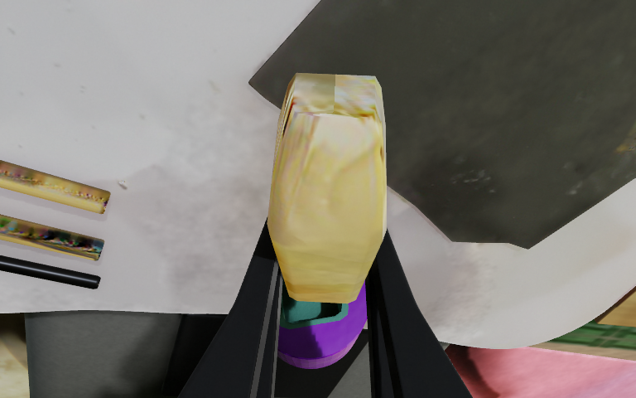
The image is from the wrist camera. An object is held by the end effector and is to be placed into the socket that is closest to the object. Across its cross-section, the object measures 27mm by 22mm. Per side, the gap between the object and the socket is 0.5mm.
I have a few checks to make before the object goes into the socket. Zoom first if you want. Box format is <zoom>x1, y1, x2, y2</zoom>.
<zoom>190, 90, 440, 340</zoom>
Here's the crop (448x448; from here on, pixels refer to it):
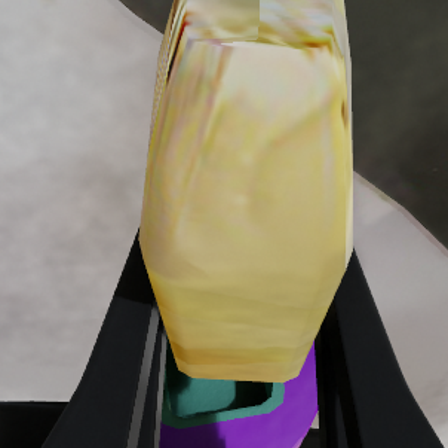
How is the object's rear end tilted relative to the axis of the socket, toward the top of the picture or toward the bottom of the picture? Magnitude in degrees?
Down, 3°
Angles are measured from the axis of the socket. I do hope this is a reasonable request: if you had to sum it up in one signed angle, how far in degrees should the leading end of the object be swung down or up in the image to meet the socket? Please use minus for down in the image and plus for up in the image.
-3°
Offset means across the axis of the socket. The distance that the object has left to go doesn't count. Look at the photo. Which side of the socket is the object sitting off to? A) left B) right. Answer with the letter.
B
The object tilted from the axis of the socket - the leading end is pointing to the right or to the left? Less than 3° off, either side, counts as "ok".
ok
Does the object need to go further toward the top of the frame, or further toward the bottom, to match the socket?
Further toward the top
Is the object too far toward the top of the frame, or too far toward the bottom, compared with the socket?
Too far toward the bottom
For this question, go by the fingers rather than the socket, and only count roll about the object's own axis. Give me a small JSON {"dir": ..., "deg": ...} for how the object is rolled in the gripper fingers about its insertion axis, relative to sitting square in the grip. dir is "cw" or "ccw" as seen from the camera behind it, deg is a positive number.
{"dir": "cw", "deg": 2}
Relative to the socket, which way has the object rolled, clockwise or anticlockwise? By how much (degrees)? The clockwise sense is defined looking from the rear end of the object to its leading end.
Clockwise, 13°
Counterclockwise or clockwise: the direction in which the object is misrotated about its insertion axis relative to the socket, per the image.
clockwise
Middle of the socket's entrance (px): [215, 367]
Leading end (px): [240, 329]
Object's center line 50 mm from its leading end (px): [244, 252]
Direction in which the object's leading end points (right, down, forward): [0.00, 0.40, 0.92]
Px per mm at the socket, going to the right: 3.8
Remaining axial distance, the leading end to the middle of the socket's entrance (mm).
Unclear from nearly end-on: probably 27 to 49 mm. A look from the side would settle it.
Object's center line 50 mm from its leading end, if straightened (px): [245, 237]
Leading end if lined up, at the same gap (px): [213, 322]
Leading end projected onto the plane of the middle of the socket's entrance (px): [237, 373]
